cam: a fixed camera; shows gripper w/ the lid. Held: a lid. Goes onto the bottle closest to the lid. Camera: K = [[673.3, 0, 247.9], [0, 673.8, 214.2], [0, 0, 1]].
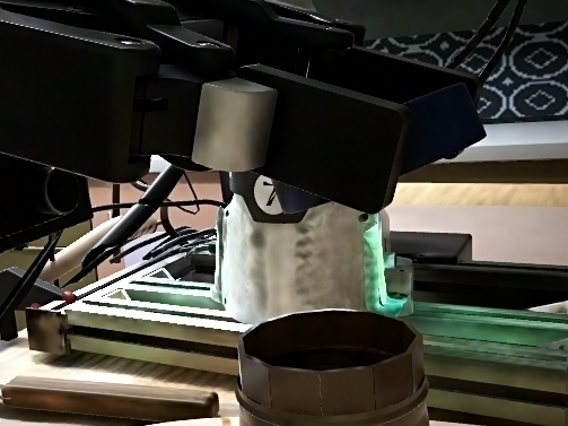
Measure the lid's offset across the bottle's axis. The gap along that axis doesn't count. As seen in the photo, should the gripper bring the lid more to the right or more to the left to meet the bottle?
It should bring it more to the left.

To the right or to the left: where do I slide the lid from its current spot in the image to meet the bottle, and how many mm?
To the left, 14.7 mm

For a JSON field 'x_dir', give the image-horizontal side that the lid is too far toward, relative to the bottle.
right

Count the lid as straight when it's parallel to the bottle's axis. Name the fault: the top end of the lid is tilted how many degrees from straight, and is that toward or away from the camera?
4 degrees away from the camera

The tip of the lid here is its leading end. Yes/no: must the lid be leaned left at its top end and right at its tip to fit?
no

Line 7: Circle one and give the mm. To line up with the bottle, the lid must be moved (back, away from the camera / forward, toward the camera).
Forward, toward the camera, 7.8 mm

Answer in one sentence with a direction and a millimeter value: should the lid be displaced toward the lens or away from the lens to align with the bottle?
It should be displaced 7.8 mm toward the lens.
